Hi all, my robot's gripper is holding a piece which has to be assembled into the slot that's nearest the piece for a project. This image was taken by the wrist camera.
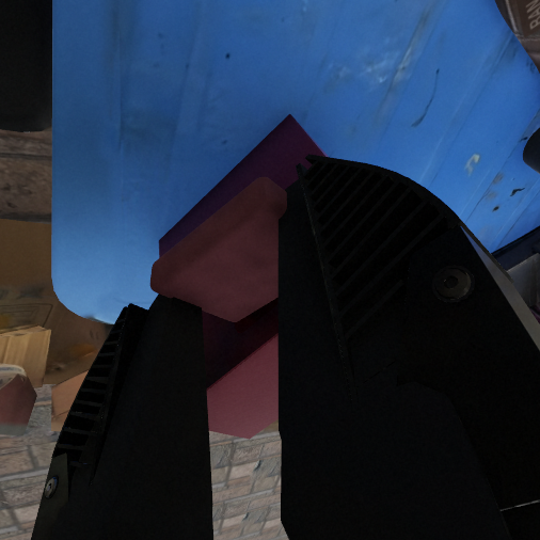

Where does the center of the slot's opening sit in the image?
(286, 275)
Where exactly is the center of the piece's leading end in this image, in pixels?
(285, 281)
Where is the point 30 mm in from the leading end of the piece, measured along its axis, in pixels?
(220, 246)
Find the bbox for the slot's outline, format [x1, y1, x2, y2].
[229, 213, 355, 337]
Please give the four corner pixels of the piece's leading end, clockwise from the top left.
(234, 299), (340, 231), (349, 257), (235, 325)
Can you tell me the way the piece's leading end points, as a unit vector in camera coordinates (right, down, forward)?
[0.66, 0.44, 0.61]
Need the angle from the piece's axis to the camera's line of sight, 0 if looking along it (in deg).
47.5 deg
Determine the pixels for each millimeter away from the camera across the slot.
1.8
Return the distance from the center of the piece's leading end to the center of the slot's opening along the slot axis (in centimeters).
0.6 cm
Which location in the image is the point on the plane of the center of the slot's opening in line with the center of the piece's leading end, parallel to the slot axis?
(295, 288)
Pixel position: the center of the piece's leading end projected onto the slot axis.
(275, 268)
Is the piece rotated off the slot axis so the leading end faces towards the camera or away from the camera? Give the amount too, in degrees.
Towards, 0.5 deg
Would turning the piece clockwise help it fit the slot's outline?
No.
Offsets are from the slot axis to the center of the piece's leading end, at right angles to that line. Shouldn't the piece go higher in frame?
Yes
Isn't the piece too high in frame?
No
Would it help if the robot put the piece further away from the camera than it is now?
Yes
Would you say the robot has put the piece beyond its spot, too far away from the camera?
No
